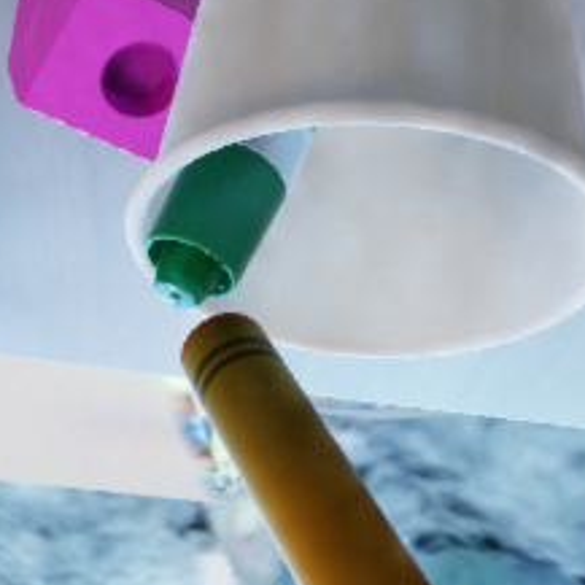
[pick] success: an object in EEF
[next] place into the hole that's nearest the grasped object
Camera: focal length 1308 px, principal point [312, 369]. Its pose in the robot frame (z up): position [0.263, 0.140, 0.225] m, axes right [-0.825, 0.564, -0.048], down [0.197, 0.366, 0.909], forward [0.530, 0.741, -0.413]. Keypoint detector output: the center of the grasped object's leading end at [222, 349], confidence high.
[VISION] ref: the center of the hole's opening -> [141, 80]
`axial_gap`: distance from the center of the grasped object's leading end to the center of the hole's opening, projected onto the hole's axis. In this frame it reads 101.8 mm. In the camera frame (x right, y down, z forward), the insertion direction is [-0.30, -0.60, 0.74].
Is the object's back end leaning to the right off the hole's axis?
Yes
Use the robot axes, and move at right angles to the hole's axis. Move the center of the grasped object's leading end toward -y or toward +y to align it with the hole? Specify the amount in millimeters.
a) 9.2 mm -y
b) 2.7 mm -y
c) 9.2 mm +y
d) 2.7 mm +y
d
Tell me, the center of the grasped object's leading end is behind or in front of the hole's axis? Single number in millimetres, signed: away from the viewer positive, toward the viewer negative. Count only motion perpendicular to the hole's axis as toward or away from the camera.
+0.1
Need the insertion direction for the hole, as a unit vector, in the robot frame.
[0.52, 0.16, -0.84]
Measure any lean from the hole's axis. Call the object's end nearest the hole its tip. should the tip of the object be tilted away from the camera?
no
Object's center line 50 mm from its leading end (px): [329, 528]
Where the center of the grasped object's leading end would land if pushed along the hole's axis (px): [114, 92]
